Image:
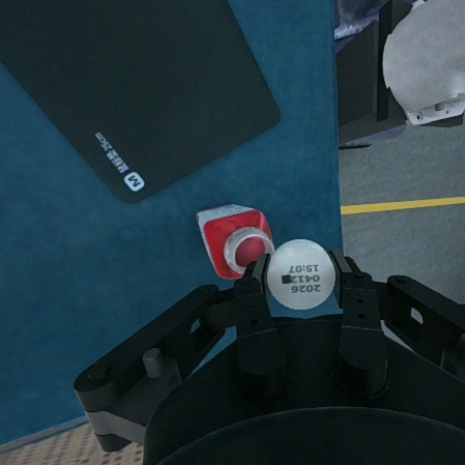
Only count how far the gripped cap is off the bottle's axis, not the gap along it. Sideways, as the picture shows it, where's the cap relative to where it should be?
Too far right
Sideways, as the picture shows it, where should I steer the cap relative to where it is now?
Further left
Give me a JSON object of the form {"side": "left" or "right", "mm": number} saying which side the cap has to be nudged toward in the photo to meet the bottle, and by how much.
{"side": "left", "mm": 18.1}
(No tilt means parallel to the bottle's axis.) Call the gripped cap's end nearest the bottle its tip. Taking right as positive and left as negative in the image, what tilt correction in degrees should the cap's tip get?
-25°
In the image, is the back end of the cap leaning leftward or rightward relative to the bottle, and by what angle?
Leftward, 25°
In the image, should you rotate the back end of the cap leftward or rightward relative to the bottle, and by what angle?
Rightward, 25°
